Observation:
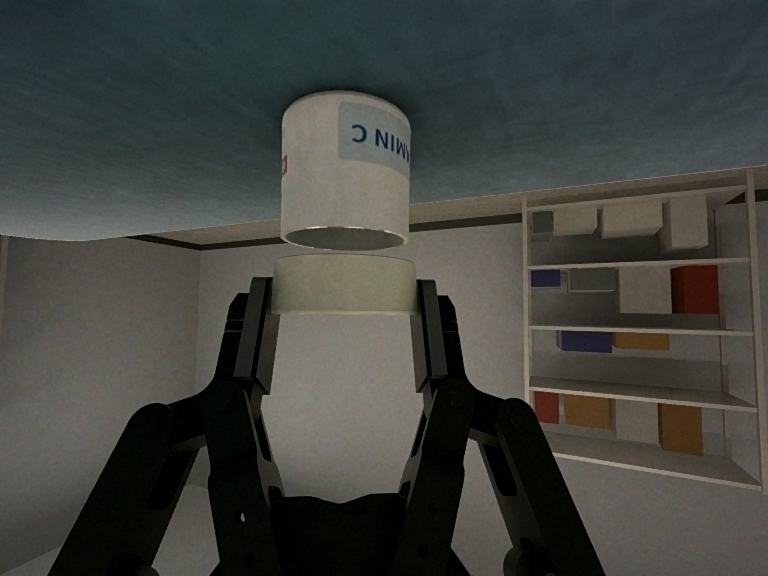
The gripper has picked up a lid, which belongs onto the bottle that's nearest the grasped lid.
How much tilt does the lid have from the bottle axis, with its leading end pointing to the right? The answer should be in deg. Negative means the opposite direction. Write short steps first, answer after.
Leading end at (346, 264)
10 mm back along its center line: (346, 290)
If it were straight, that would be at (346, 290)
The difference has a component of 0.0 px to the left
At about 2.63 px/mm, that's 0.0 / 2.63 = 0.0 mm
Its tail end leans asin(0.0 / 10) = 0° that way
=> 0
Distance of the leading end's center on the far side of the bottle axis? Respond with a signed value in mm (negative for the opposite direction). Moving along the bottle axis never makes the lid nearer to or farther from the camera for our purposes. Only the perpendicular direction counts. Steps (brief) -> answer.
Leading end at (346, 264), bottle at (345, 240)
Gap along the axis ≈ 9.1 mm
Pushed straight on, it lands at (346, 240)
Its miss has a component of 0.1 px nearer to the camera
Scale that way ≈ 0.49 px/mm
Offset = 0.1 / 0.49 = 0.2 mm
=> -0.2
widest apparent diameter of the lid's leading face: 141 px
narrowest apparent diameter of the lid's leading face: 18 px
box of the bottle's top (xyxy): [280, 226, 408, 250]
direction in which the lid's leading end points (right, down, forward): [0.01, -1.00, 0.06]
